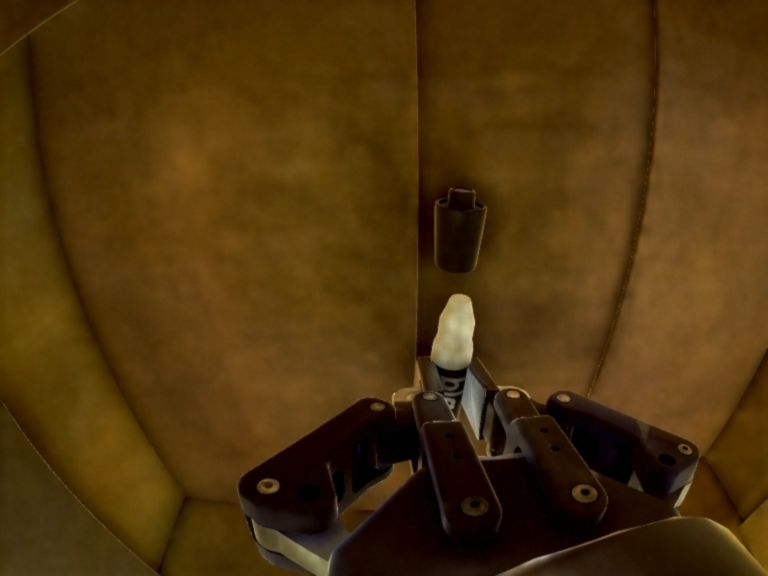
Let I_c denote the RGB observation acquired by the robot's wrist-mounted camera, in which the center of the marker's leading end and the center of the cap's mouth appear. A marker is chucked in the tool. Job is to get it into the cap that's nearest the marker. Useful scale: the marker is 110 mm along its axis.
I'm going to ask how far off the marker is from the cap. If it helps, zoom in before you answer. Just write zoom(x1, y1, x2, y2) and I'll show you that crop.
zoom(360, 200, 560, 400)
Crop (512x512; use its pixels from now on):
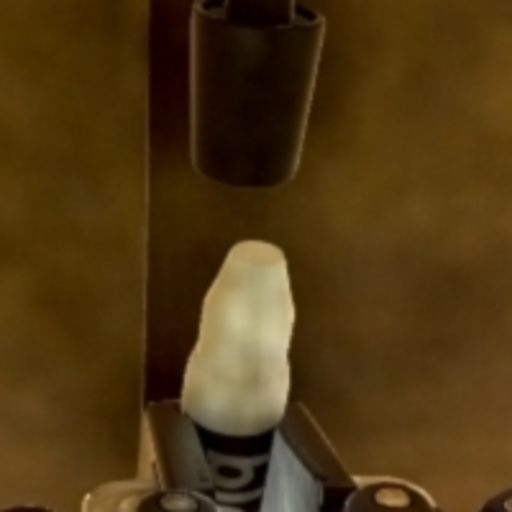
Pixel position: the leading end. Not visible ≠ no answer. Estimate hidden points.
(257, 253)
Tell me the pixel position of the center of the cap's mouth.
(244, 163)
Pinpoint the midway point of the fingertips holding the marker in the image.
(219, 448)
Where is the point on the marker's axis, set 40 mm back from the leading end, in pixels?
(223, 455)
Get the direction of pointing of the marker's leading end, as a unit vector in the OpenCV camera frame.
[0.04, -0.89, -0.46]
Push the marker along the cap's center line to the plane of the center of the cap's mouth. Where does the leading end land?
(269, 162)
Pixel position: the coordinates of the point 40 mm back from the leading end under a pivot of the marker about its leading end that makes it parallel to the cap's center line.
(228, 454)
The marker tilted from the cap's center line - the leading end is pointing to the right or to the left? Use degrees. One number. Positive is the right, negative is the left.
1
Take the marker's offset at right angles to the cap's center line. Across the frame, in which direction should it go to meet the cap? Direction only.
left
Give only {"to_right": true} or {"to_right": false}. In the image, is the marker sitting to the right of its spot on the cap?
{"to_right": true}
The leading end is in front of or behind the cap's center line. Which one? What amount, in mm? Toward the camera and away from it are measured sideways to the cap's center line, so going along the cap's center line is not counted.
behind, 1.6 mm
